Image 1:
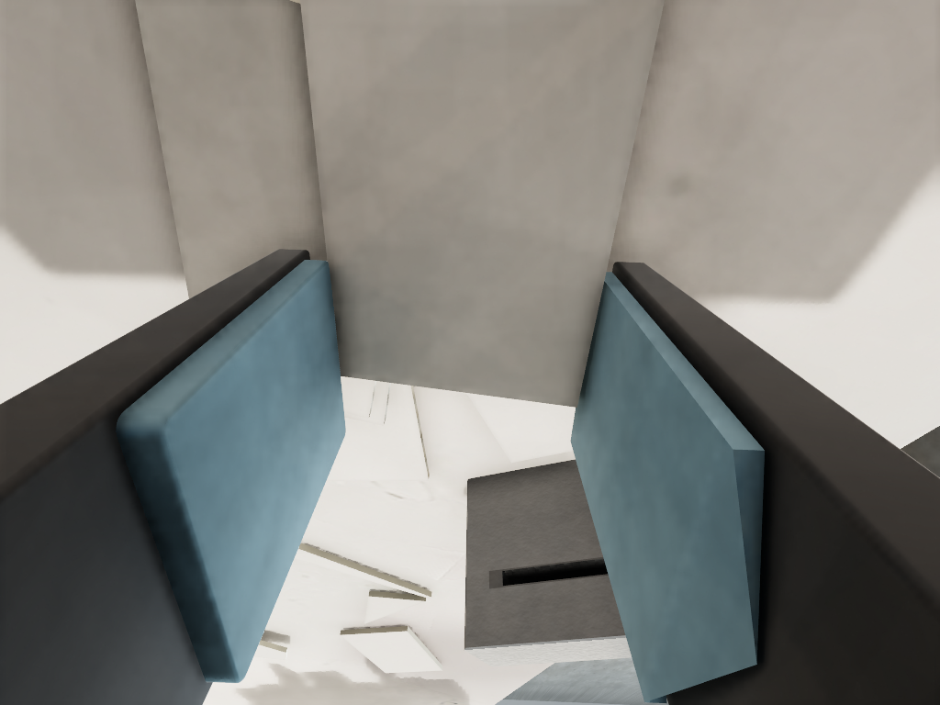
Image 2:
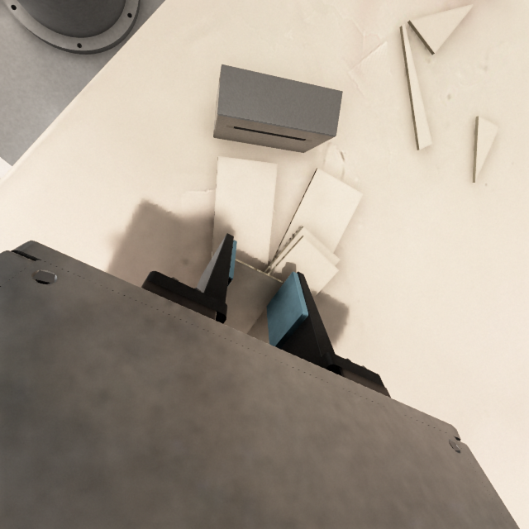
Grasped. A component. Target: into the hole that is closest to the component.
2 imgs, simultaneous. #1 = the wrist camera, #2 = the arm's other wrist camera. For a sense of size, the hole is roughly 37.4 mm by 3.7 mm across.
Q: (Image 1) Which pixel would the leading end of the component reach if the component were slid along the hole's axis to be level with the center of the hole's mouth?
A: [564, 556]
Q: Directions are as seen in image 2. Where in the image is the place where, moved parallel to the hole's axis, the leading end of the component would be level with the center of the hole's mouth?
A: [272, 136]
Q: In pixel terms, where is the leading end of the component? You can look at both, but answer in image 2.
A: [257, 270]
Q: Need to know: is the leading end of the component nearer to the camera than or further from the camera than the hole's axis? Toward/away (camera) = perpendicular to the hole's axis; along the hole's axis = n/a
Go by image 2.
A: Further
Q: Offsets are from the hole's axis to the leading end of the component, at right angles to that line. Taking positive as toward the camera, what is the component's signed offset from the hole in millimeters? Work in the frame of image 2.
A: -4 mm
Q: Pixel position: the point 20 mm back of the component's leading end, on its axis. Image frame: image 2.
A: [239, 296]
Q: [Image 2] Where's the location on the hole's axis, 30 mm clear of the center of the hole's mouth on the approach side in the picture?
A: [263, 194]
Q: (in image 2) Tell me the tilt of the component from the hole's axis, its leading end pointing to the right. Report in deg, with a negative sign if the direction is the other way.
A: +26
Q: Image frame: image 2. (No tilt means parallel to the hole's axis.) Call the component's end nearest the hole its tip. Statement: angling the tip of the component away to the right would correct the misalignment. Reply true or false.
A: false
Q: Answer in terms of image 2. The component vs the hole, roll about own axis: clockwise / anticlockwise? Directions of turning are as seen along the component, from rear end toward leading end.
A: Clockwise
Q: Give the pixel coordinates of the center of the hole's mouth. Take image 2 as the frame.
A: [270, 133]
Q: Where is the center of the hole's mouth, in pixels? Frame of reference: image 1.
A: [574, 569]
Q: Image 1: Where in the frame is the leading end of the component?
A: [456, 387]
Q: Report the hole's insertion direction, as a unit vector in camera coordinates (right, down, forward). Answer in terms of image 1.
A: [0.36, 0.65, 0.67]
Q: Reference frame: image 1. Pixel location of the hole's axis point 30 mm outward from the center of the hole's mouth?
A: [543, 519]
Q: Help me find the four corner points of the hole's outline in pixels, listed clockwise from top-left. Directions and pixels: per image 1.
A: [502, 570], [651, 552], [655, 568], [502, 585]
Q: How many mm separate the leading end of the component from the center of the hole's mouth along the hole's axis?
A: 71 mm
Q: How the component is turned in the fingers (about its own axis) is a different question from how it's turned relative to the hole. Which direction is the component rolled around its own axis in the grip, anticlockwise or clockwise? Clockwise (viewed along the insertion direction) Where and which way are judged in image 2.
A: Clockwise
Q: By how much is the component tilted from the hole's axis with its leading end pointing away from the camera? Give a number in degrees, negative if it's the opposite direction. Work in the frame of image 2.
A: -12
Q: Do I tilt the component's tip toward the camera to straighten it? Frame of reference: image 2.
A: No.
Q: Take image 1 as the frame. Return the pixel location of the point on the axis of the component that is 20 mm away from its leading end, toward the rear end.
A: [462, 260]
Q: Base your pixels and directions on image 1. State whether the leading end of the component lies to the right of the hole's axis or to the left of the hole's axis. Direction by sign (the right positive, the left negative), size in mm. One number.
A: -2
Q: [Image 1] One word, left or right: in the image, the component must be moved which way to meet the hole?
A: right
